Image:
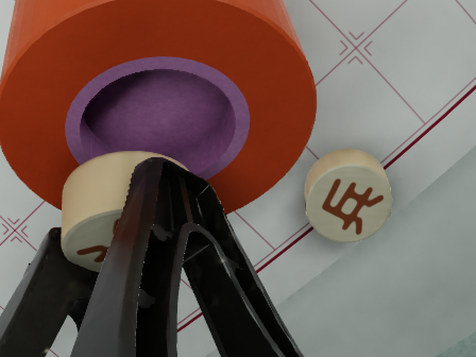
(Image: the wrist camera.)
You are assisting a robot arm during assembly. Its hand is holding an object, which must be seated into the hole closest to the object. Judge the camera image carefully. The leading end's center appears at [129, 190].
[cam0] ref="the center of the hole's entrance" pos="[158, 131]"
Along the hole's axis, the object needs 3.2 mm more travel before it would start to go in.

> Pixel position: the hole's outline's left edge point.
[79, 136]
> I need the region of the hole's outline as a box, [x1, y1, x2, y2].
[79, 69, 235, 183]
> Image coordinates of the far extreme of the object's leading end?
[133, 226]
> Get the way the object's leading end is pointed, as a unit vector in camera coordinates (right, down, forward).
[-0.05, -0.73, 0.68]
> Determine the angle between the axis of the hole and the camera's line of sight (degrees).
44°
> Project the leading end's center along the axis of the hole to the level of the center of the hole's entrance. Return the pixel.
[129, 177]
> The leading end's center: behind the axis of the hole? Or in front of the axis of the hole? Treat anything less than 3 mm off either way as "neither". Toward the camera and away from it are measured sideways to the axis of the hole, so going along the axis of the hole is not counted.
behind
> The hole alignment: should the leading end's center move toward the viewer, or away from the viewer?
toward
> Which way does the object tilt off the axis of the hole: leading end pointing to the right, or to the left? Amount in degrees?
0°
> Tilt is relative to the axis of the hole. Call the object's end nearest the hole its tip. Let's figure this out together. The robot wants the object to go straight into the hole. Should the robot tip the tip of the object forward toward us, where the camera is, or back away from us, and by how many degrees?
Back away from us, 6 degrees.
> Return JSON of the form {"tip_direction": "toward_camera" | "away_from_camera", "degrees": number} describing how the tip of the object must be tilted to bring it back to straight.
{"tip_direction": "away_from_camera", "degrees": 6}
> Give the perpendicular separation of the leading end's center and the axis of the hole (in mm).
12.9 mm
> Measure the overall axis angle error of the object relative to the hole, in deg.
6°
